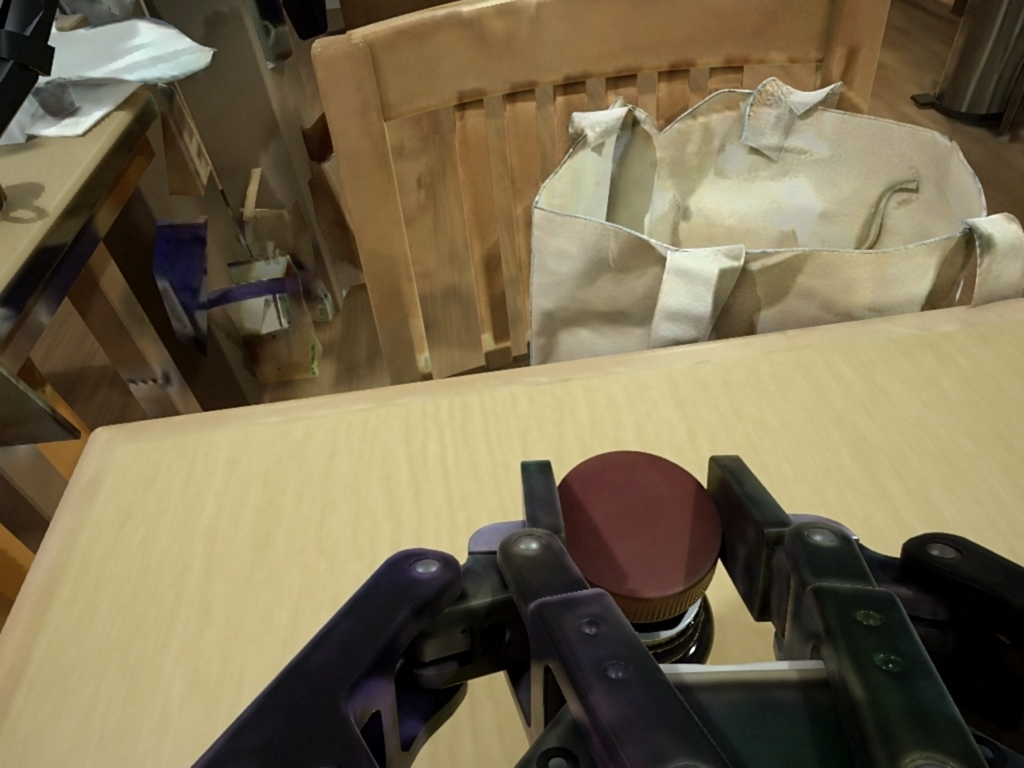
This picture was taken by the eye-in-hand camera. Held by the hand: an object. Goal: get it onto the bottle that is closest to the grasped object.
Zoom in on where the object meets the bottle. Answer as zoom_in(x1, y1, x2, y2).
zoom_in(490, 420, 820, 750)
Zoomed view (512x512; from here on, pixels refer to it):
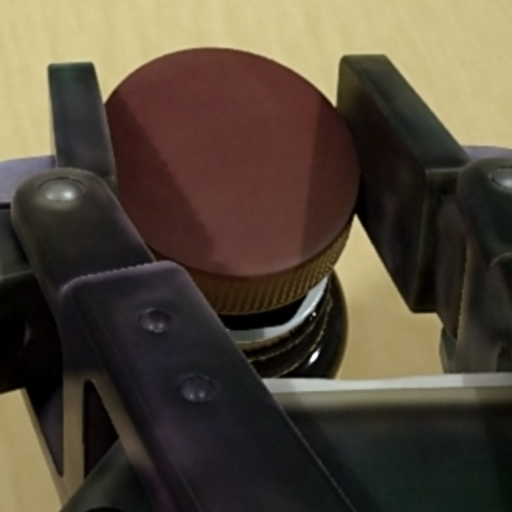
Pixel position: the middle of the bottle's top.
(229, 246)
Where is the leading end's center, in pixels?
(216, 187)
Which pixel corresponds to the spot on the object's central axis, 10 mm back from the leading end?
(224, 153)
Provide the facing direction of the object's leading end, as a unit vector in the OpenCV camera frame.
[0.01, 0.69, 0.73]
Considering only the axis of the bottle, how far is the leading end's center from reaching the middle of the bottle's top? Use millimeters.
27.1 mm
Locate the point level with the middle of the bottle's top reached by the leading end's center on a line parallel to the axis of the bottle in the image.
(210, 272)
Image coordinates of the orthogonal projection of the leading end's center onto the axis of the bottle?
(237, 160)
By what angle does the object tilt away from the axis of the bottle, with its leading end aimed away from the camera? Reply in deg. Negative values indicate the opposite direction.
1
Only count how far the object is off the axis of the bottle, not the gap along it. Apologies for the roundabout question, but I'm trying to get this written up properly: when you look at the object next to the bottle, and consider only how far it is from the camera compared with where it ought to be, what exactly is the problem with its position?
It's too close to the camera
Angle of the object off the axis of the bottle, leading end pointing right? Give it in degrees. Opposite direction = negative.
-5
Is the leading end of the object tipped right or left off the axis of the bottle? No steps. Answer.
left
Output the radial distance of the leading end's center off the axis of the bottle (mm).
6.2 mm
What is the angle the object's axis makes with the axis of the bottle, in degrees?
5 degrees
